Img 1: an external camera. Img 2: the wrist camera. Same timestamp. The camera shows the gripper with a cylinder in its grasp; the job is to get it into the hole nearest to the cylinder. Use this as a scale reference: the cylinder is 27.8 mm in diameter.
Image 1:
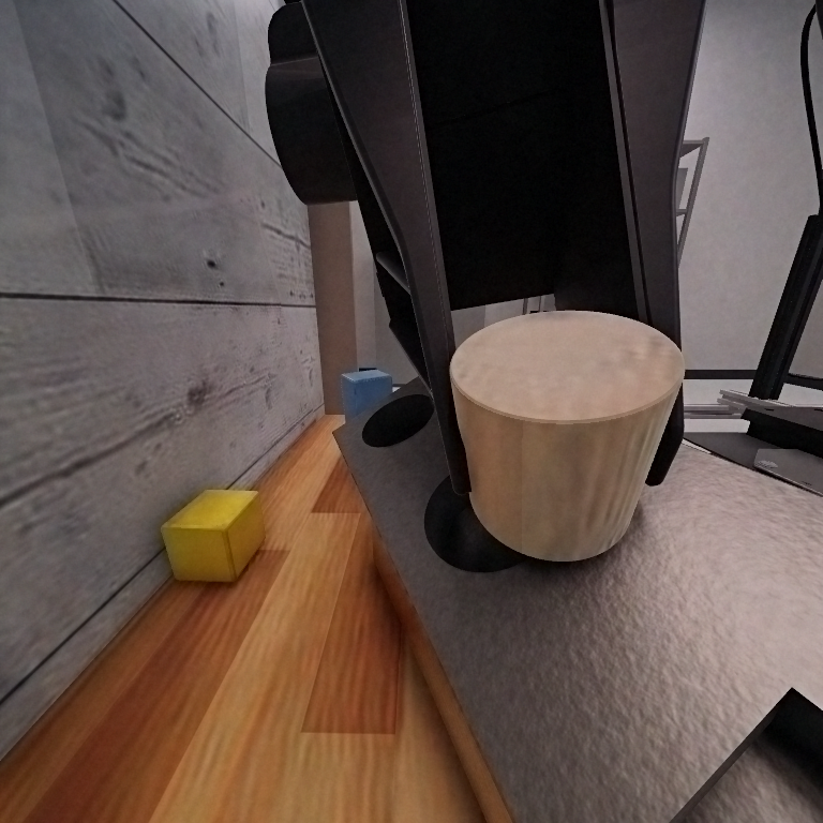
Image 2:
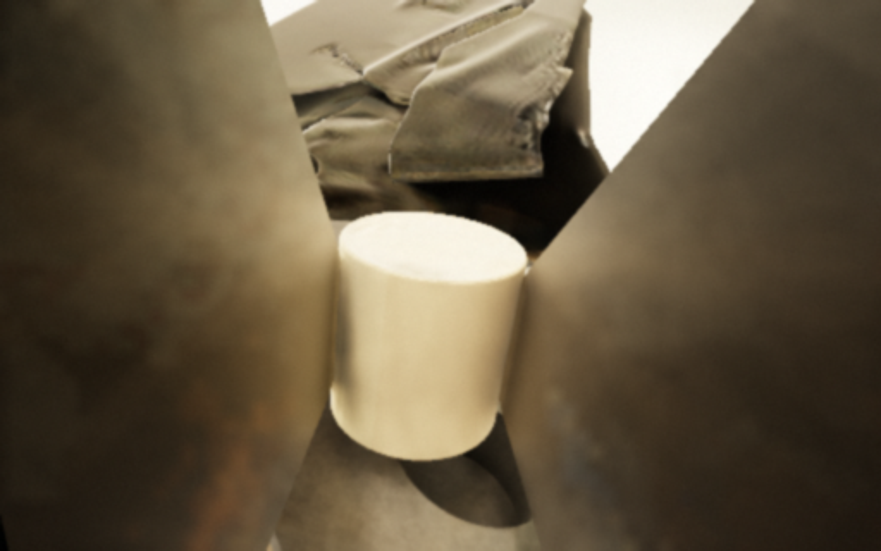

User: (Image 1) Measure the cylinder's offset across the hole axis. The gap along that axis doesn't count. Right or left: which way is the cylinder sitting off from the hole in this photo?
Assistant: right

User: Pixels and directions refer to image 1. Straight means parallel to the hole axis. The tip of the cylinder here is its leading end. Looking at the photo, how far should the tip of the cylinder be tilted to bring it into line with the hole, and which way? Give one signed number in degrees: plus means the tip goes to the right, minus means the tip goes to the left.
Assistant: 12°

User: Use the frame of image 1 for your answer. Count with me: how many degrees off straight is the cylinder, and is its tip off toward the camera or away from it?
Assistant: 5 degrees, away from the camera.

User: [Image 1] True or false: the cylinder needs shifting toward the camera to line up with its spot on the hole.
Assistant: False

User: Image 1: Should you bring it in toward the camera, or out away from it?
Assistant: Out away from it
